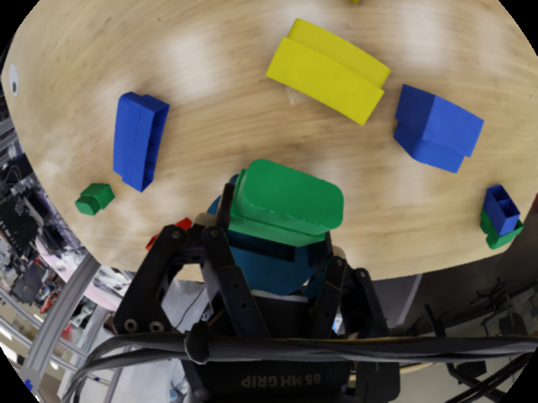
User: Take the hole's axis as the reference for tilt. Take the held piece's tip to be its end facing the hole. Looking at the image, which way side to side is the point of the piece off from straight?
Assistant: Left

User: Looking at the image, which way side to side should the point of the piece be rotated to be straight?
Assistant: Right

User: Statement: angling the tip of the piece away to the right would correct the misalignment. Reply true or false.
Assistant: true

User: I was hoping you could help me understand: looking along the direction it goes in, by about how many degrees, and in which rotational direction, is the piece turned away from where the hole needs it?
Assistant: 3.7° counterclockwise

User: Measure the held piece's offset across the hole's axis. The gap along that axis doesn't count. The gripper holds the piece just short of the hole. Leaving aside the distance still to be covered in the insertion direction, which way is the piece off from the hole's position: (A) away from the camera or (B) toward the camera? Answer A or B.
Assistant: A

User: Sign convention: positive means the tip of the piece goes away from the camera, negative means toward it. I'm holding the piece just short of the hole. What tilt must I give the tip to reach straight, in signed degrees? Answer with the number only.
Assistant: -3.1
